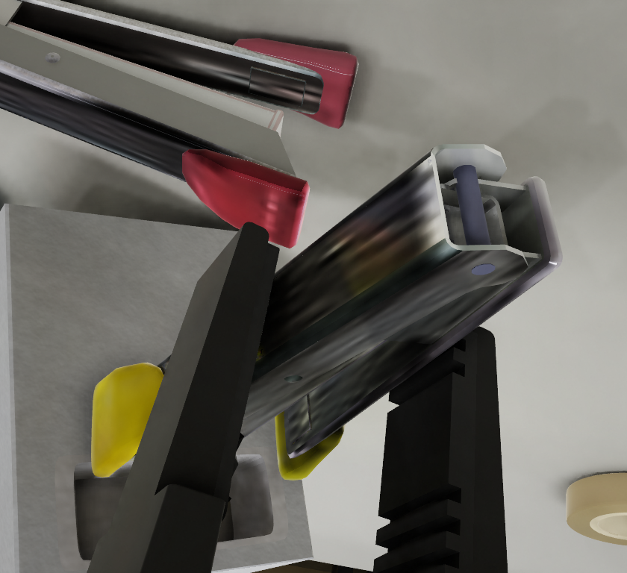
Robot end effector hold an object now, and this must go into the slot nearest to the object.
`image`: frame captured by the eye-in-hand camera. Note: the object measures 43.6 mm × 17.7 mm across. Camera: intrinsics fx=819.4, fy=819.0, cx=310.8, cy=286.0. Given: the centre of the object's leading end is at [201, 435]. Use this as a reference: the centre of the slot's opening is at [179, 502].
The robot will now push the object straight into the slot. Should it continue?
No. Tilt the object's back end 3.7 degrees toward the bottom of the picture and 3.3 degrees away from the viewer, pivoting on its leading end. Twist it 6.5 degrees anticlockwise, as seen from its back end. Shift the object 10 mm toward the bottom of the picture. Then push it straight in.
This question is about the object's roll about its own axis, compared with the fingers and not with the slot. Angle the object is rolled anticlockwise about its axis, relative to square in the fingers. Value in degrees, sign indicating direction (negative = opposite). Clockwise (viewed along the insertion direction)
15.5
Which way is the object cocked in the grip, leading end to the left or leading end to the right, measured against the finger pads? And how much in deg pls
0.5 degrees right
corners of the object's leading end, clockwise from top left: [92, 383], [297, 402], [303, 485], [88, 477]
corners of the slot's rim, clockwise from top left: [72, 463], [264, 453], [276, 537], [77, 561]
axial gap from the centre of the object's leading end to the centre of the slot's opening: 21 mm
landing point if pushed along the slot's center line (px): [159, 457]
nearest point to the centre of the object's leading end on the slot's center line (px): [224, 484]
